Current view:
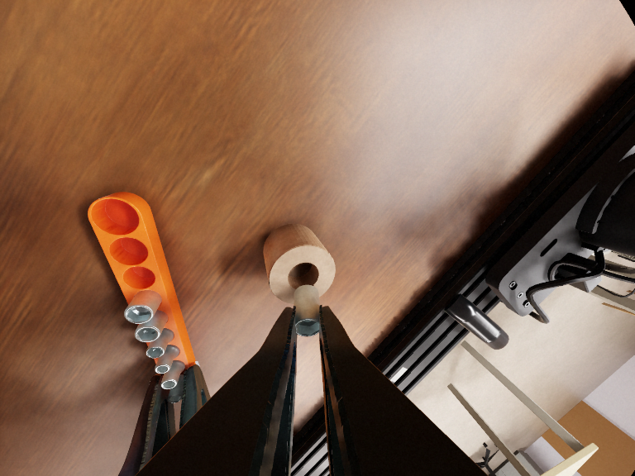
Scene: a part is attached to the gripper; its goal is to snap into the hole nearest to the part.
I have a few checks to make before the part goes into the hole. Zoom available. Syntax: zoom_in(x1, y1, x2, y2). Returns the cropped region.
zoom_in(240, 230, 360, 350)
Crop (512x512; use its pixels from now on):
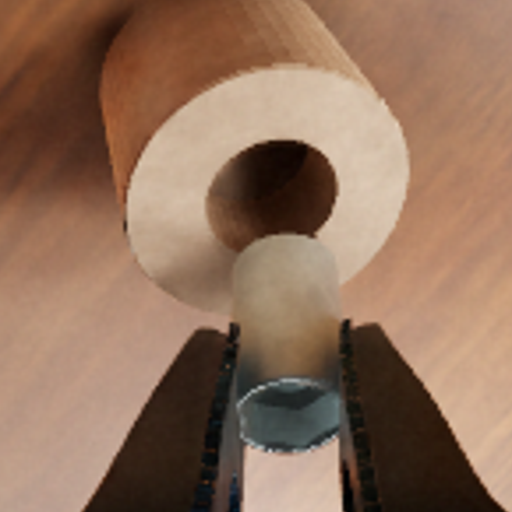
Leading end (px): (285, 269)
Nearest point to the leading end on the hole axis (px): (280, 214)
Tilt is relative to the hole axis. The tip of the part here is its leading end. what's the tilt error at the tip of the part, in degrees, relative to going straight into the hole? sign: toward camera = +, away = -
+3°
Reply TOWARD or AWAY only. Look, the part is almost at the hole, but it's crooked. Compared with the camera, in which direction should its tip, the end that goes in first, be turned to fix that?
AWAY
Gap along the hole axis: 0.0033 m
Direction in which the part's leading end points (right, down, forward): [-0.07, -0.51, 0.86]
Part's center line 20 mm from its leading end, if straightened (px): (336, 390)
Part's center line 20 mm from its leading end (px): (291, 414)
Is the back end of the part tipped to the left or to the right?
left
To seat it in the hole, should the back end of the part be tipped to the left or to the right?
right
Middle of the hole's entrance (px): (273, 199)
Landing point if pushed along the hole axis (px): (278, 253)
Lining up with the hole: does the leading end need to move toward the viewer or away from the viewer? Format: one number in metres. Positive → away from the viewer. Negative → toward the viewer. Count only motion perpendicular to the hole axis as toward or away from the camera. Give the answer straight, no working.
-0.0077
